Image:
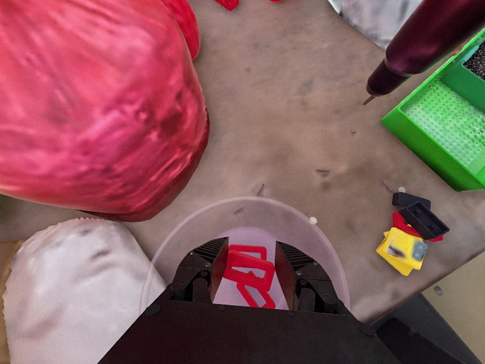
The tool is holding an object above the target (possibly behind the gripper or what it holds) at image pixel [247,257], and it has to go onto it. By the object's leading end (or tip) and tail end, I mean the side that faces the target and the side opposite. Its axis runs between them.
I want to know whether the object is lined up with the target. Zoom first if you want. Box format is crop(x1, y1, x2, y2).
crop(190, 200, 290, 300)
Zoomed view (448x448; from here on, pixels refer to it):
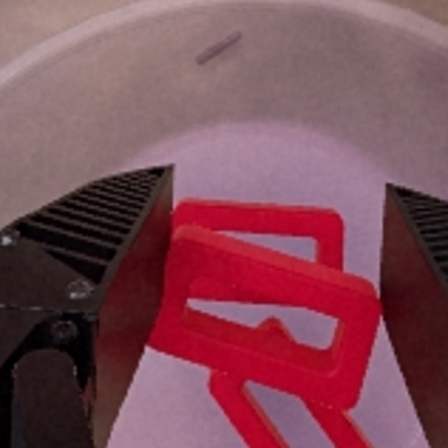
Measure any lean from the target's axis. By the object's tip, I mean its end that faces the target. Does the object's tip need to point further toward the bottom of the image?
Yes
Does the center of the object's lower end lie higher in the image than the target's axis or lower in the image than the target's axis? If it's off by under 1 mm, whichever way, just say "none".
Lower
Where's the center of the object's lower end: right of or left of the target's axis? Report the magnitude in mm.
0.6 mm right
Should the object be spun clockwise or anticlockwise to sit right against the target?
anticlockwise
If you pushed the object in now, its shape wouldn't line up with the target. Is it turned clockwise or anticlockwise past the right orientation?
It's turned clockwise past it.
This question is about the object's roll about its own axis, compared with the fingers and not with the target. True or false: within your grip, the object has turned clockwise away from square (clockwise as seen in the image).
True
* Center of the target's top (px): [256, 256]
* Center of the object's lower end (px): [263, 303]
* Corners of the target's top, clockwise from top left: [172, 201], [346, 213], [342, 312], [164, 299]
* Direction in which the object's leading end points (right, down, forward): [0.04, 0.07, 1.00]
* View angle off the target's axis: 12 degrees
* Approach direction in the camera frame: [0.00, 0.20, 0.98]
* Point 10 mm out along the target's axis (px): [257, 265]
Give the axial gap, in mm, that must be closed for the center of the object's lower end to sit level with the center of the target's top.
Unclear when looking along the axis: roughly 27 to 51 mm. A side view would help.
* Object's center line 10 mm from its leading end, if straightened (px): [265, 316]
